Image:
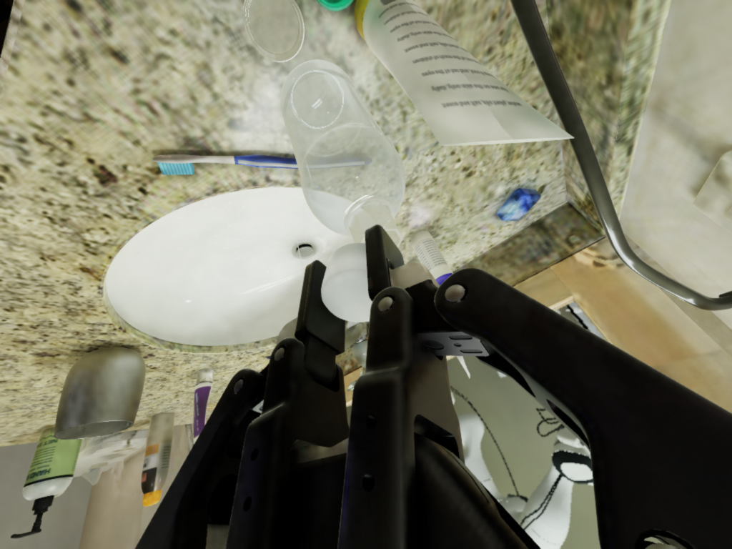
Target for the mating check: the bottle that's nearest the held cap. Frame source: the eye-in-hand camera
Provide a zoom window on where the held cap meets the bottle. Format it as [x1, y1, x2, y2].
[230, 140, 440, 350]
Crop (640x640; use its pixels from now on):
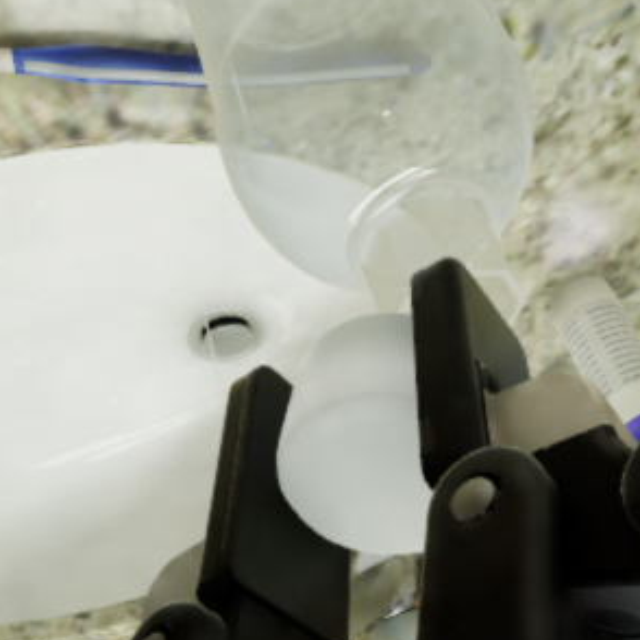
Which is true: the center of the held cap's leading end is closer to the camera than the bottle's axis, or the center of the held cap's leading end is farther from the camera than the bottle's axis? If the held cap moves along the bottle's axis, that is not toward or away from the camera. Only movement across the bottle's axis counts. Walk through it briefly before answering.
Leading end at (393, 398), bottle at (458, 319)
Gap along the axis ≈ 14.3 mm
Pushed straight on, it lands at (369, 326)
Its miss has a component of 26.3 px closer to the camera
Scale that way ≈ 3.87 px/mm
Offset = 26.3 / 3.87 = 6.8 mm
Final answer: Closer
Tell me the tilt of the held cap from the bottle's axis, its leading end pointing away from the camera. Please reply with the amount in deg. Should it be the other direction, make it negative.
+25
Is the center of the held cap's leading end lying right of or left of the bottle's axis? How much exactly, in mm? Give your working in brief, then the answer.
Leading end at (393, 398), bottle at (458, 319)
Gap along the axis ≈ 14.3 mm
Pushed straight on, it lands at (369, 326)
Its miss has a component of 85.8 px left
Scale that way ≈ 6.29 px/mm
Offset = 85.8 / 6.29 = 13.6 mm
Final answer: 13.6 mm left
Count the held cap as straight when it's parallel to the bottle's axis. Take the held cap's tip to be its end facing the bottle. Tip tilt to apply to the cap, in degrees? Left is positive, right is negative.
+13°
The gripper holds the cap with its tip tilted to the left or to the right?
The tip is tilted to the right.
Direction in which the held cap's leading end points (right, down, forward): [0.05, -0.59, 0.81]
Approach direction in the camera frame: [-0.28, -0.80, 0.53]
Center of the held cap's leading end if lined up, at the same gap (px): (487, 389)
